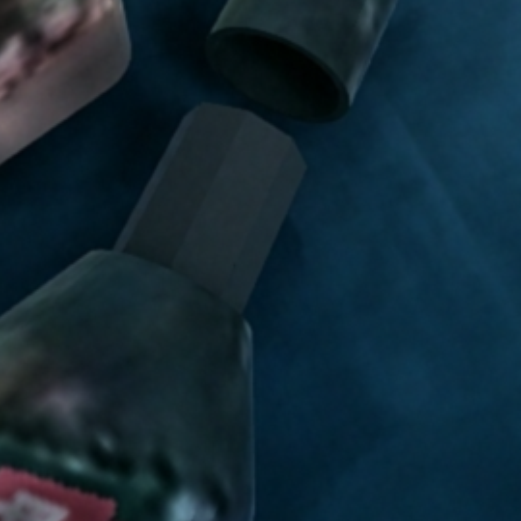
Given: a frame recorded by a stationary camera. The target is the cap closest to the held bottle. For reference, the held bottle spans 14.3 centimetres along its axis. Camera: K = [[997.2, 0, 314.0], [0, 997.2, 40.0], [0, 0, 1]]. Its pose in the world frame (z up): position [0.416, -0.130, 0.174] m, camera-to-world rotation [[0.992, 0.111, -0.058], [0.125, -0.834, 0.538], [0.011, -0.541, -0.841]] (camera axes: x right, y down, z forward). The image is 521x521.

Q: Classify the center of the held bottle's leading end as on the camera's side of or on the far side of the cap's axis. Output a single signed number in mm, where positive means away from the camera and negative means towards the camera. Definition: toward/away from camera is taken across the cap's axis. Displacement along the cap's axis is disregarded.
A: 1.6
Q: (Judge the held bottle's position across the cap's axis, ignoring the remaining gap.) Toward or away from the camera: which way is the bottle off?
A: Away from the camera
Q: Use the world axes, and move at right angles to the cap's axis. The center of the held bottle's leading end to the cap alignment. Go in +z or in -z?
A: +z
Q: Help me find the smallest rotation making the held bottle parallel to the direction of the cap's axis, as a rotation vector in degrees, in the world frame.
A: [1, 0, 0]
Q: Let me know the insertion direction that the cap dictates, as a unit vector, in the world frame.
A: [0.26, 0.96, 0.00]
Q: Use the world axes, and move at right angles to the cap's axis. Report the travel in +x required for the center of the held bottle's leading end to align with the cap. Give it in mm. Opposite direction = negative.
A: 0.2
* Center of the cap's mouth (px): (276, 77)
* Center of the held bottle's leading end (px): (245, 141)
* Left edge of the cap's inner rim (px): (214, 46)
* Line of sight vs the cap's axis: 63°
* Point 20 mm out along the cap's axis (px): (227, 175)
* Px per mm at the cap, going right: 5.8
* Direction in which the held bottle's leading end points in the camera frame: [0.37, -0.77, 0.52]
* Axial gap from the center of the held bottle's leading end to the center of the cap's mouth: 12.5 mm
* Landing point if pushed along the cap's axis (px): (275, 81)
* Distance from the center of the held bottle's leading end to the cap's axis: 1.6 mm
